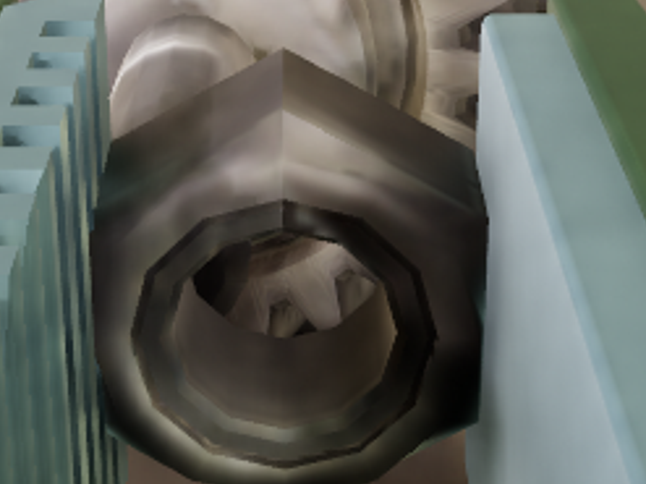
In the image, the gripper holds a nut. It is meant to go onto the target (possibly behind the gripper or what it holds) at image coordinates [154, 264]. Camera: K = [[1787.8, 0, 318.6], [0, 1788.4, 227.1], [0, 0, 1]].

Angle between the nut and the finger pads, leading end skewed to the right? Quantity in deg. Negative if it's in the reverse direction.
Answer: 0

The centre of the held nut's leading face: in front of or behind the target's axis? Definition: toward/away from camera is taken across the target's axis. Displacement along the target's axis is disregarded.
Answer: In front

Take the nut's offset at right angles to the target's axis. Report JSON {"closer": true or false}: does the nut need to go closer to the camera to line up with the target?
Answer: {"closer": false}

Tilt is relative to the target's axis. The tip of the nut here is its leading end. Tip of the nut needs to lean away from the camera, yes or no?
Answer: Yes
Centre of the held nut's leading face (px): (284, 248)
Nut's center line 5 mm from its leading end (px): (284, 300)
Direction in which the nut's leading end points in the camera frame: [-0.01, -0.44, 0.90]
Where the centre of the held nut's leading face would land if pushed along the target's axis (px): (284, 227)
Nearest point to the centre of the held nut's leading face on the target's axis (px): (149, 286)
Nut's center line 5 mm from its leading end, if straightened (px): (285, 287)
